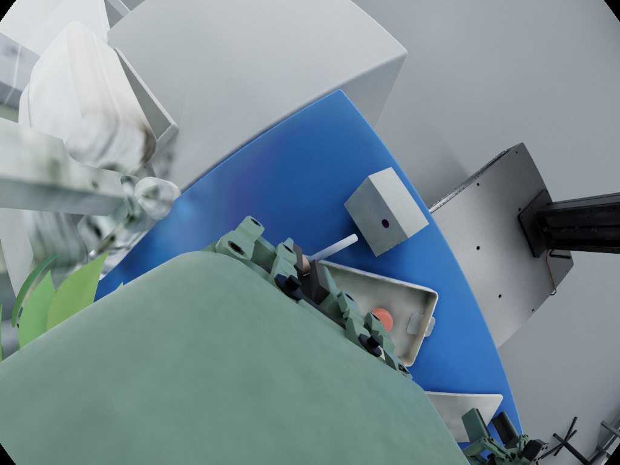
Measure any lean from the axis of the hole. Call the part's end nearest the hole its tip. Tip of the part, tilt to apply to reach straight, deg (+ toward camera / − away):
-14°

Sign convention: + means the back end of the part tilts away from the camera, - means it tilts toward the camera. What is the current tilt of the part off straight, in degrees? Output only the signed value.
+14

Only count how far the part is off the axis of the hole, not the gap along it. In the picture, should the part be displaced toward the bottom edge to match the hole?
Yes

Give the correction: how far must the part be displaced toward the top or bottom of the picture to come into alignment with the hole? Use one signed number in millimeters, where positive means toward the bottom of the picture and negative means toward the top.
+2.2 mm

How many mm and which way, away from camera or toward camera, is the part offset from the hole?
4.2 mm toward the camera.
